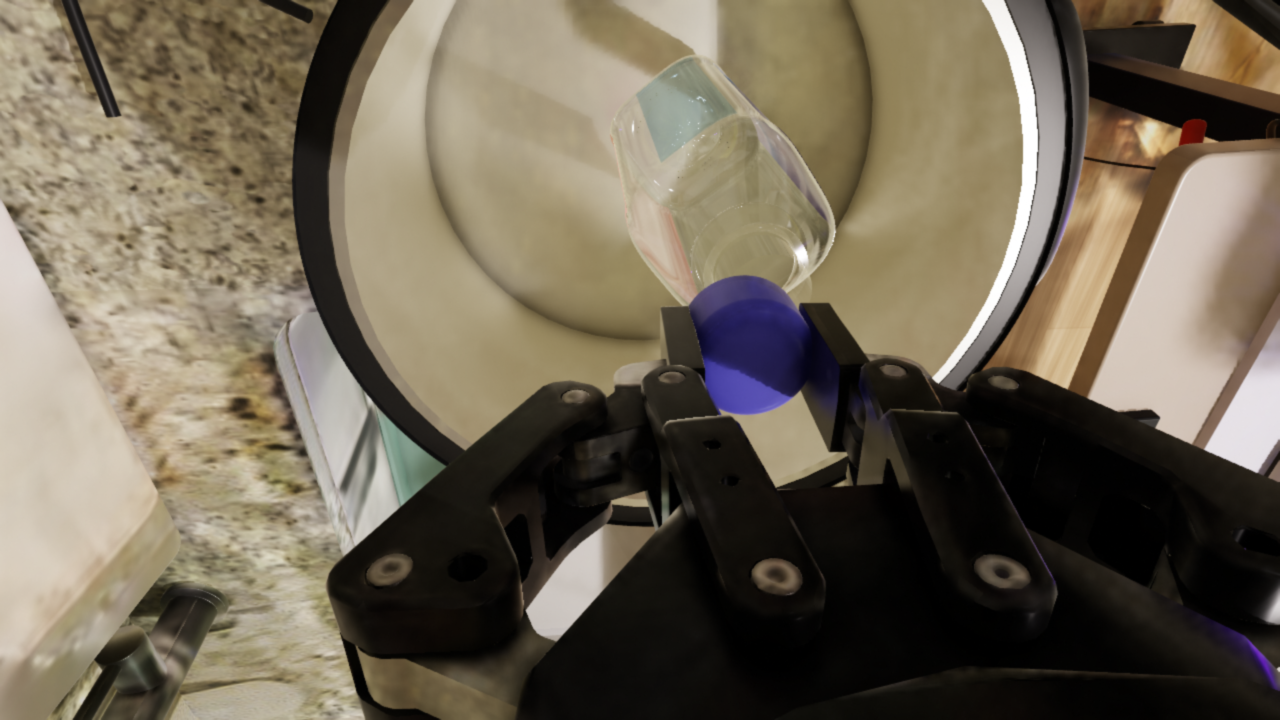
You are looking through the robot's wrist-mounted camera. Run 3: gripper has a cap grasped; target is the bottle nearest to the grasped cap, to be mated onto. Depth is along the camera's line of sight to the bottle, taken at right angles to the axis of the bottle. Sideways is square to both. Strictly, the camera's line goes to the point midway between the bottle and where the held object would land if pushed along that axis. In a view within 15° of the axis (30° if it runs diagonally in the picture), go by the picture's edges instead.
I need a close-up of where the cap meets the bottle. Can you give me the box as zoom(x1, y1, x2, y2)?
zoom(520, 140, 850, 470)
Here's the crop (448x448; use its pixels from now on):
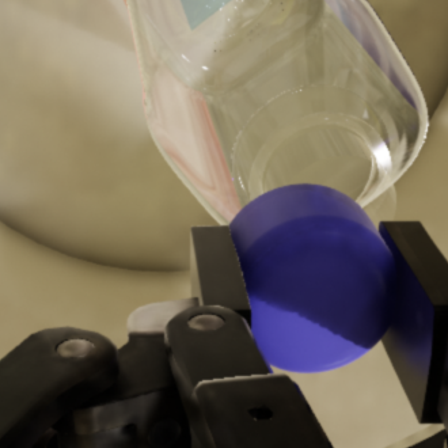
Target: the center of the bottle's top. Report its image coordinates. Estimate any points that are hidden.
(336, 211)
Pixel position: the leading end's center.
(297, 260)
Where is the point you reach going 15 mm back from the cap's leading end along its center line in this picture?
(312, 293)
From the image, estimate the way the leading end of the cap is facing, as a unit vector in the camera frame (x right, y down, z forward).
[-0.04, -0.44, 0.90]
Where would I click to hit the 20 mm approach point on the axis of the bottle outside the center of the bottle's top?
(362, 262)
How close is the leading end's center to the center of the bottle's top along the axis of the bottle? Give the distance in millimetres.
16.3 mm
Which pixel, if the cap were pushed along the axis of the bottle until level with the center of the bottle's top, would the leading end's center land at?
(281, 219)
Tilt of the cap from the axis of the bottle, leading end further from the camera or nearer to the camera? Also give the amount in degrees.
Further, 8.4 degrees
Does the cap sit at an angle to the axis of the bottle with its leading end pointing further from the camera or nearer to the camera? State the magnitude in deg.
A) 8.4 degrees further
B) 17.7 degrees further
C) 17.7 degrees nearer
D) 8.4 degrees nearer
A
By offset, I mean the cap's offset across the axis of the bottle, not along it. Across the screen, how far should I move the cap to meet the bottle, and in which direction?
10.9 mm to the right
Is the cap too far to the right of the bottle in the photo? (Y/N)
N
